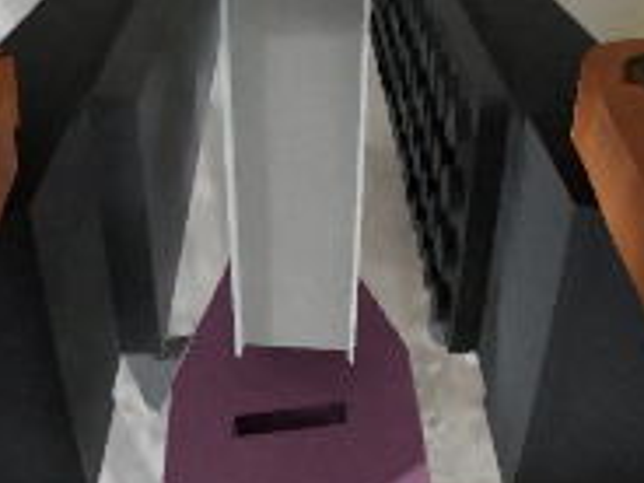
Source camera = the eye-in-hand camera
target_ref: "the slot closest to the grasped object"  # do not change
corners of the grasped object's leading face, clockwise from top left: (239, 340), (353, 346), (352, 362), (236, 355)
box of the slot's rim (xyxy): [232, 401, 347, 437]
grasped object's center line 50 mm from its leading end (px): (294, 87)
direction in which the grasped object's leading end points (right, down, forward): [0.02, 0.87, 0.49]
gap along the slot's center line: 16.1 mm
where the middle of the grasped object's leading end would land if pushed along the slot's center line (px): (310, 409)
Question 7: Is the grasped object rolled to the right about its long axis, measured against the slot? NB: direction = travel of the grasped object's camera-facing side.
no
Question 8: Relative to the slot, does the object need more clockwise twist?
No.
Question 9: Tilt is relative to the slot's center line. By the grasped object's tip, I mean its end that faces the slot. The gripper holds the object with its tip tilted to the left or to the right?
The tip is tilted to the left.
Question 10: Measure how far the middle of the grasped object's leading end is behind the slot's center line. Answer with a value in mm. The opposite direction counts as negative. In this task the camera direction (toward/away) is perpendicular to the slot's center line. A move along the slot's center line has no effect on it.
1.0
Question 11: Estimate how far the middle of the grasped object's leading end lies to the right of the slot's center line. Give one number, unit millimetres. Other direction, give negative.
4.1
